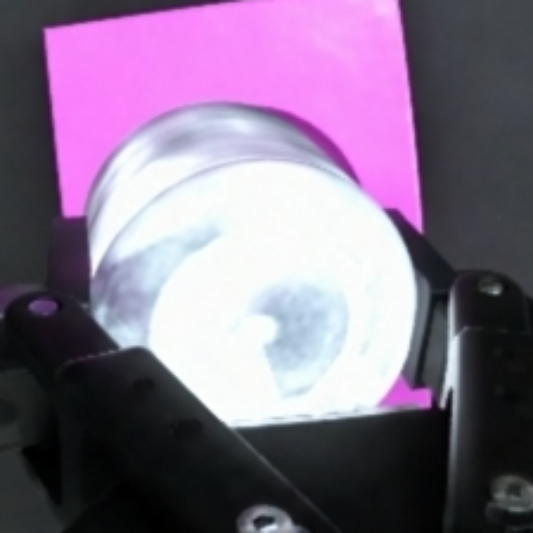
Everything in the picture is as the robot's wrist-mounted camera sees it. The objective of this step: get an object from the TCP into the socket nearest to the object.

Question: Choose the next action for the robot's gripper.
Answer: Swing the object's back end 18 degrees left and 13 degrees up in the image, pivoting on its leading end. Move the object 4.4 mm right and 2.2 mm down in the image. Then push it straight in.
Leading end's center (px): (206, 239)
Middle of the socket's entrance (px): (238, 237)
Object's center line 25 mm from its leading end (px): (224, 283)
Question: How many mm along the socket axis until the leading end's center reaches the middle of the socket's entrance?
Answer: Hard to tell from nearly end-on: roughly 19 to 41 mm. A side view would settle it.
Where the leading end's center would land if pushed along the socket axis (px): (221, 228)
